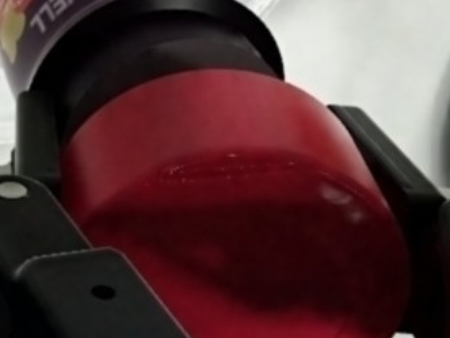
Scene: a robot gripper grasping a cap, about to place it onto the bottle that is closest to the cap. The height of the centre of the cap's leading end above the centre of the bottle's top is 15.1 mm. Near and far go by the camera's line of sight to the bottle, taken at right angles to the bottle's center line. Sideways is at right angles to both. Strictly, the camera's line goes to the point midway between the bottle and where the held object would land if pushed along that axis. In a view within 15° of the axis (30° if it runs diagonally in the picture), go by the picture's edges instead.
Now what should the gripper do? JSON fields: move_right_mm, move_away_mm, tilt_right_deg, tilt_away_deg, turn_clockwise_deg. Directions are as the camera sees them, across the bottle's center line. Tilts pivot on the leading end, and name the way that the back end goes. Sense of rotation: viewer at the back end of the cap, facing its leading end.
{"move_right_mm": 0.7, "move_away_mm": 0.0, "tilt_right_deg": 9, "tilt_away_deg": 6, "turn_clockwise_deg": 0}
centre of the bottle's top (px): (176, 144)
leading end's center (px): (204, 201)
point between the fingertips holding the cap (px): (180, 140)
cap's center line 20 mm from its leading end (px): (229, 293)
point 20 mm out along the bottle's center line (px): (219, 220)
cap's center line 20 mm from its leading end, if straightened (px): (255, 293)
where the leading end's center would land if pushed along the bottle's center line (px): (173, 145)
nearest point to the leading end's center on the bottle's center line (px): (207, 199)
